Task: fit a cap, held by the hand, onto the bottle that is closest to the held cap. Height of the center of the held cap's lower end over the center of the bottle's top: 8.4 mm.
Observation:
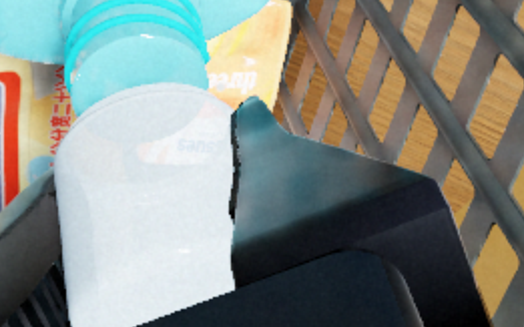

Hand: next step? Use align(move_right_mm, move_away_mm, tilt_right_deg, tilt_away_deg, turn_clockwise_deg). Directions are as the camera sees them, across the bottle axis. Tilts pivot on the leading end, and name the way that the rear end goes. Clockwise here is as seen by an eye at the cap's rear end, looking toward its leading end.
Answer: align(-0.3, -2.8, -2, -13, 0)
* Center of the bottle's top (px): (141, 94)
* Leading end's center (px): (148, 136)
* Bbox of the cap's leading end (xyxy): [65, 83, 228, 184]
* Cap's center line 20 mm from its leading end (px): (166, 237)
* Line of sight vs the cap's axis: 55 deg
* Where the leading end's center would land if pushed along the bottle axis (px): (144, 106)
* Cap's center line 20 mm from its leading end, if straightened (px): (159, 222)
